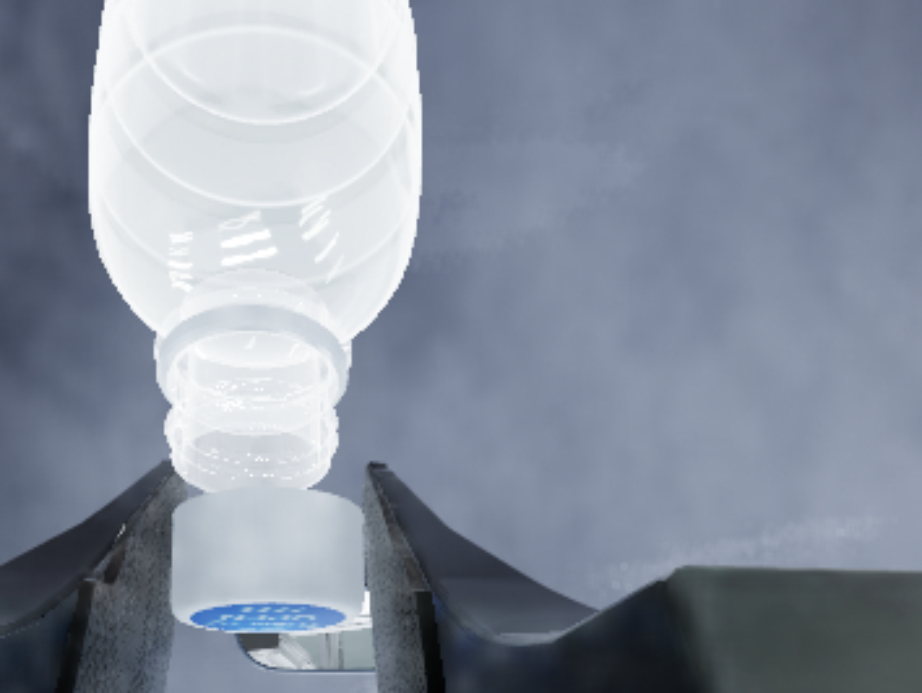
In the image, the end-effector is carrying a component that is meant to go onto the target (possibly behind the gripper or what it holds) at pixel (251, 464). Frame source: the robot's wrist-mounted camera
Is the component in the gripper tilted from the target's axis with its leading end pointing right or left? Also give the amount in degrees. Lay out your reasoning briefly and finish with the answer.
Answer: Leading end at [268, 518]
10 mm back along its center line: [268, 578]
If it were straight, that would be at [268, 575]
The difference has a component of 0.2 px right
At about 6.32 px/mm, that's 0.2 / 6.32 = 0.0 mm
Its rear end leans asin(0.0 / 10) = 0° that way
=> 0 degrees
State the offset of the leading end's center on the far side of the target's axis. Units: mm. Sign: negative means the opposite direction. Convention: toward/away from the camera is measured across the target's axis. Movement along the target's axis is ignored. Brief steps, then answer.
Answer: Leading end at [268, 518], target at [251, 464]
Gap along the axis ≈ 4.9 mm
Pushed straight on, it lands at [268, 492]
Its miss has a component of 27.3 px away from the camera
Scale that way ≈ 2.99 px/mm
Offset = 27.3 / 2.99 = 9.1 mm
=> 9.1
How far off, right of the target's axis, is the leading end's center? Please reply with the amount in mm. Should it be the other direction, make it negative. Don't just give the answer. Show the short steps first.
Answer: Leading end at [268, 518], target at [251, 464]
Gap along the axis ≈ 4.9 mm
Pushed straight on, it lands at [268, 492]
Its miss has a component of 17.6 px right
Scale that way ≈ 6.22 px/mm
Offset = 17.6 / 6.22 = 2.8 mm
=> 2.8
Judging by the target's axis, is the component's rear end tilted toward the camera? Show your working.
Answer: Leading end at [268, 518]
10 mm back along its center line: [268, 578]
If it were straight, that would be at [268, 575]
The difference has a component of 3.5 px away from the camera
At about 2.38 px/mm, that's 3.5 / 2.38 = 1.5 mm
Its rear end leans asin(1.5 / 10) = 9° that way, so its leading end points toward the camera
=> no
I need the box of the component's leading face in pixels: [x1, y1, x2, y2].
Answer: [172, 486, 363, 544]
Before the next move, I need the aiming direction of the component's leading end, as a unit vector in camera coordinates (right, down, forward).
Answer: [-0.02, -0.94, 0.34]
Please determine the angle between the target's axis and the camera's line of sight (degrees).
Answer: 60 degrees
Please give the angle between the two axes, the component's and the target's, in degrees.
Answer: 8 degrees
